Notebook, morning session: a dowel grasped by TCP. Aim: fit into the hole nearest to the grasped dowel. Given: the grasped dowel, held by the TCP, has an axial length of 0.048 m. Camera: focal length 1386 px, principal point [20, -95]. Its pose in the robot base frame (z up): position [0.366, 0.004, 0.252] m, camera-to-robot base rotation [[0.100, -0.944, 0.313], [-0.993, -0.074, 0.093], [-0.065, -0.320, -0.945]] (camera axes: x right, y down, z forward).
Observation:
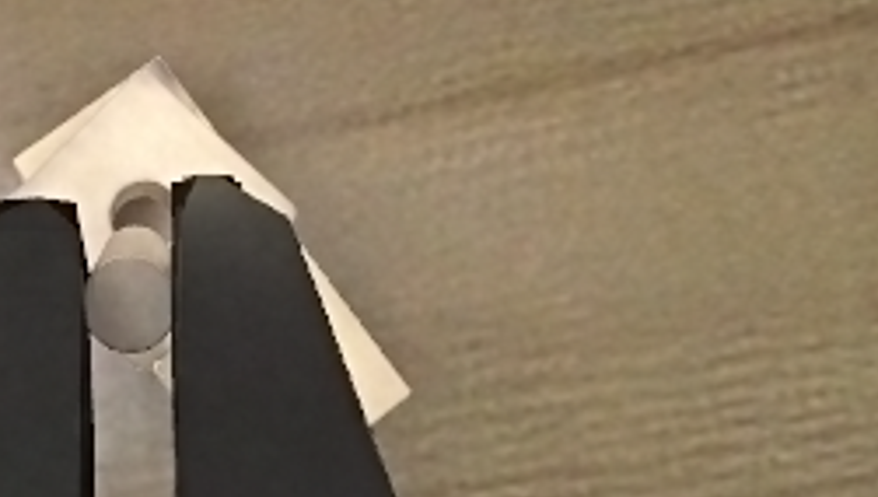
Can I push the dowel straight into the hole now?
No. Swing the dowel's tail end 9.1° up in the image, pivoting on its leading end. Move the dowel 2 mm right and 6 mm up in the image. Then push it straight in.
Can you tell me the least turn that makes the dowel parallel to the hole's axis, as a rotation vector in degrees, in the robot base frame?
[1, 9, 0]
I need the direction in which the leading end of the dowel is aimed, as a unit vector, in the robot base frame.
[0.16, -0.02, -0.99]
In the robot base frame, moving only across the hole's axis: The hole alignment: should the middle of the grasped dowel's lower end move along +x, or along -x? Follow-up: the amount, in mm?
7 mm +x
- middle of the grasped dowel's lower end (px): [135, 262]
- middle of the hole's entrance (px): [145, 216]
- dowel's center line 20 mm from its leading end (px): [133, 277]
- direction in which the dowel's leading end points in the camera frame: [0.10, 0.17, 0.98]
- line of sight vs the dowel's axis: 4.9°
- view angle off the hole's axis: 6.2°
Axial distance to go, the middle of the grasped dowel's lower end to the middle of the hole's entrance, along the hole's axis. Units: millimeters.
Unclear when looking along the axis: about 2 to 22 mm. A look from the side would settle it.
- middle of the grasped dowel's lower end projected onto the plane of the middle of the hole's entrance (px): [135, 264]
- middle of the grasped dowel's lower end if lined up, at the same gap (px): [146, 212]
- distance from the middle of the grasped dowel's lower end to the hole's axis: 7 mm
